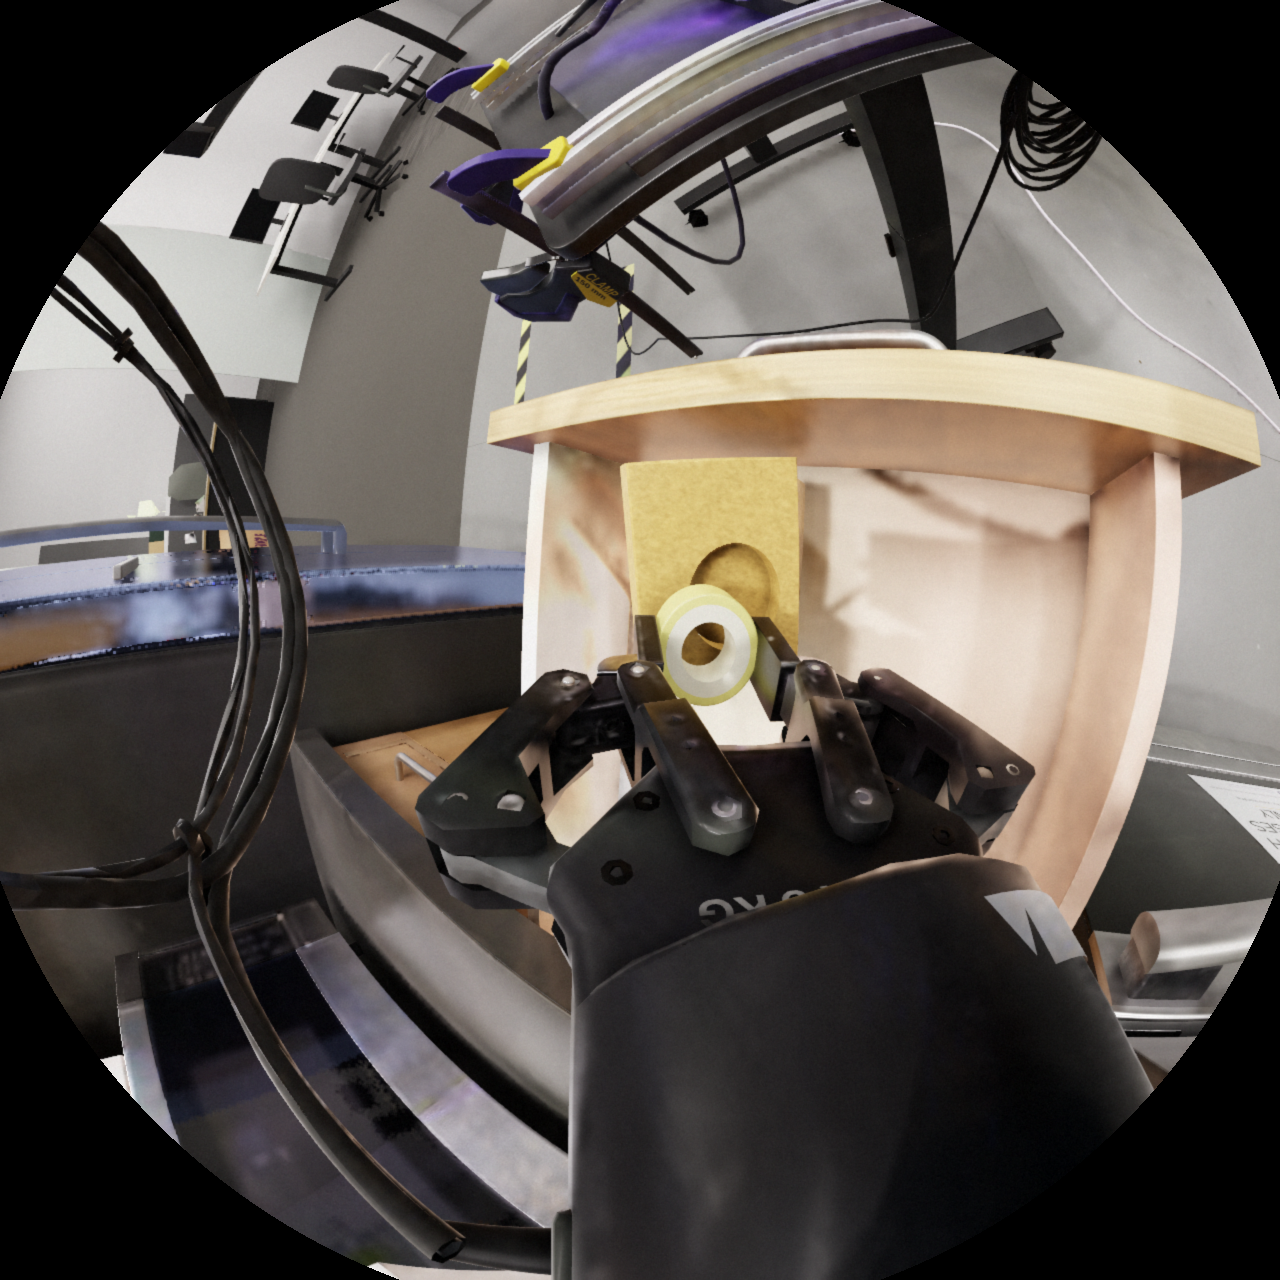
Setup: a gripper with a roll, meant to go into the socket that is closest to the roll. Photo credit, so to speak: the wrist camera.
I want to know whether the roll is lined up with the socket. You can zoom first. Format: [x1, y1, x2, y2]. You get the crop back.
[580, 490, 870, 780]
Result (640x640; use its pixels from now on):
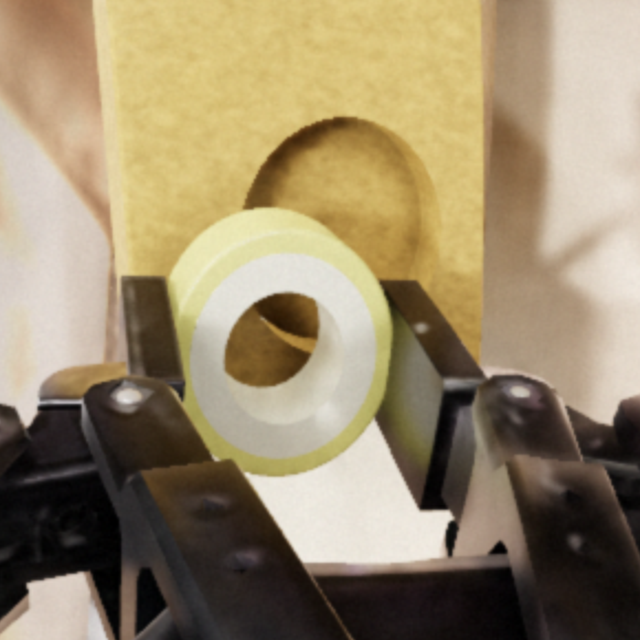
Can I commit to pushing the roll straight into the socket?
No. Swing the roll's back end 4 degrees to the right, pivoting on its leading end. Move the roll 16.8 mm to the right and 12.1 mm toward the top of the picture. Then guide it straight in.
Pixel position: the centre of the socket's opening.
x=342, y=239
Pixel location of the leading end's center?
x=264, y=327
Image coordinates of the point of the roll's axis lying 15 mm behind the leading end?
x=282, y=359
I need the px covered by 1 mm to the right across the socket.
5.3
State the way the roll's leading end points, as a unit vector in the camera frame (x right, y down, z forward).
[-0.06, -0.33, 0.94]
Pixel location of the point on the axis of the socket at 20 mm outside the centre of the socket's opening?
x=382, y=268
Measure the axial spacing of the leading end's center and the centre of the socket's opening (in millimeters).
11.0 mm
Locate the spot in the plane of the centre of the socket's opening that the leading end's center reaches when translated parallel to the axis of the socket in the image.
x=249, y=307
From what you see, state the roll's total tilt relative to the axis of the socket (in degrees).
4 degrees
